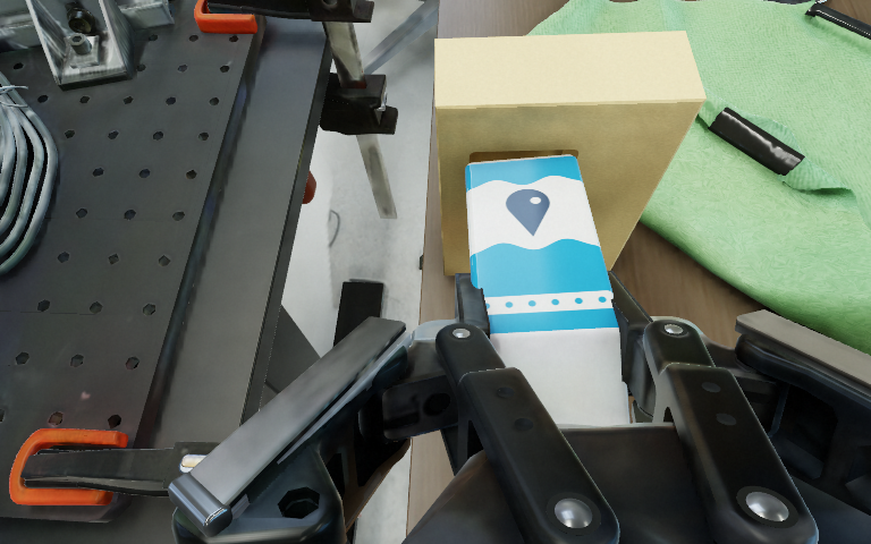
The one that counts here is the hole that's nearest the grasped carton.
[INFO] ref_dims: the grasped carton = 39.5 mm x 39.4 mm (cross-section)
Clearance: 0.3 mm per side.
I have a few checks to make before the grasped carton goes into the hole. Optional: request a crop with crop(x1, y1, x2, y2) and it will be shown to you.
crop(250, 50, 710, 510)
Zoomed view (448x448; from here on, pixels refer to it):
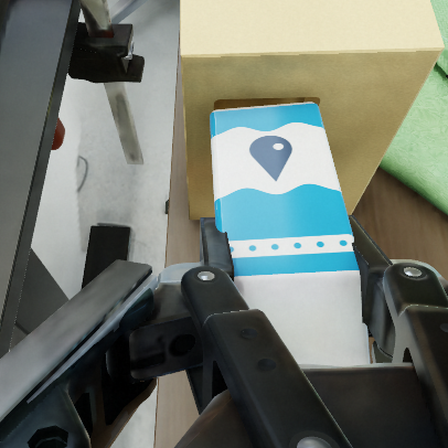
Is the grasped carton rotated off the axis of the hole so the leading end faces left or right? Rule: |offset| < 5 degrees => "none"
none
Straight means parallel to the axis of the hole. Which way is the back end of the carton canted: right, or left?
It's canted right.
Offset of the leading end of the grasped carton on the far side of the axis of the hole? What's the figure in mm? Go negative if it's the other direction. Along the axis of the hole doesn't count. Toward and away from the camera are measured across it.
-4.6
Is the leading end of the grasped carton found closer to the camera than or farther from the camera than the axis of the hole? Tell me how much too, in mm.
4.6 mm closer
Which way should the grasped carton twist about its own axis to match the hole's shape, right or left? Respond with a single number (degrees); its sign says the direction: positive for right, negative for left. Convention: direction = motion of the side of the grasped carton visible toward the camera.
5
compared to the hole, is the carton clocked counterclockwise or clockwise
counterclockwise
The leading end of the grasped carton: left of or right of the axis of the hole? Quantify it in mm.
0.3 mm left
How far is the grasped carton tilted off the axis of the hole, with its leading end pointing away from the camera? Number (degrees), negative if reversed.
15
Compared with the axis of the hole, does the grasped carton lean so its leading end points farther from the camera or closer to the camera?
Farther
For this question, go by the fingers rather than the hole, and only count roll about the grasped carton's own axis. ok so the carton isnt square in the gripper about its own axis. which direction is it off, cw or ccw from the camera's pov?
ccw
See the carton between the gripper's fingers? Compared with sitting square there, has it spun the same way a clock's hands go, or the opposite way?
It has spun the opposite way to a clock's hands, by 6°.
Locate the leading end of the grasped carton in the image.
[262, 144]
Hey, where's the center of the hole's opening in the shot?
[262, 130]
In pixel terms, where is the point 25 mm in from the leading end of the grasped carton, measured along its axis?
[269, 189]
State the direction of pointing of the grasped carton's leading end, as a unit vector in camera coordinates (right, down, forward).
[0.01, -0.75, 0.67]
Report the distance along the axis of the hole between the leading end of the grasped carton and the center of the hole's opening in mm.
9.8 mm
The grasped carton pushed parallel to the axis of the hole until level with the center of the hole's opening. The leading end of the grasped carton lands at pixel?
[261, 123]
